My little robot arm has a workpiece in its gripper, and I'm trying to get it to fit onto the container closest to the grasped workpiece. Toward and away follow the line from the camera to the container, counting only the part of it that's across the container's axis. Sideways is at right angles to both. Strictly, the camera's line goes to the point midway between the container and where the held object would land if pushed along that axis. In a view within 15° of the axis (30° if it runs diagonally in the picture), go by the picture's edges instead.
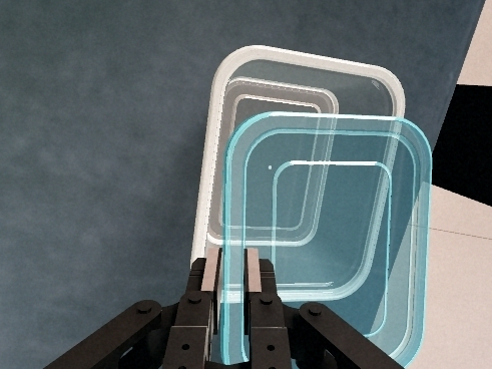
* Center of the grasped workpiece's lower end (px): (327, 250)
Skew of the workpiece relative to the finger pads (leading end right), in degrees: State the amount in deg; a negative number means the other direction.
-15
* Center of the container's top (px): (302, 187)
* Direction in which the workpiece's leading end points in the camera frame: [-0.28, -0.07, 0.96]
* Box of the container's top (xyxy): [191, 45, 406, 304]
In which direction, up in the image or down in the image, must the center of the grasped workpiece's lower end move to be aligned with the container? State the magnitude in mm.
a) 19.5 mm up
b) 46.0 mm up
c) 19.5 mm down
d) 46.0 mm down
a
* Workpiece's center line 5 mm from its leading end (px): (331, 252)
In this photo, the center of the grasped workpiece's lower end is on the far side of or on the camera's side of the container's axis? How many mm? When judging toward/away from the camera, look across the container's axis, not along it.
24.7 mm to the far side
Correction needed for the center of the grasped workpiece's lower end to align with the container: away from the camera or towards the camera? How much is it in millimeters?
24.7 mm towards
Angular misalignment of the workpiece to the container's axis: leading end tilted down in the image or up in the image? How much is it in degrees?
7° down
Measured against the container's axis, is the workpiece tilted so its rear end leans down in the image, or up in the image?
Up
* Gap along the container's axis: 20.6 mm
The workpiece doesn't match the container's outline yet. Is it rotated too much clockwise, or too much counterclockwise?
It's rotated too much counterclockwise.
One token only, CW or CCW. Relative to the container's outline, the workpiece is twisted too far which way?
CCW
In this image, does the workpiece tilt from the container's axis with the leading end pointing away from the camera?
Yes
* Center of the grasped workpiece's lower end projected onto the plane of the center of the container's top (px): (311, 236)
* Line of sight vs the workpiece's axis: 30°
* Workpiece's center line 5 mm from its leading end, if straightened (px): (331, 253)
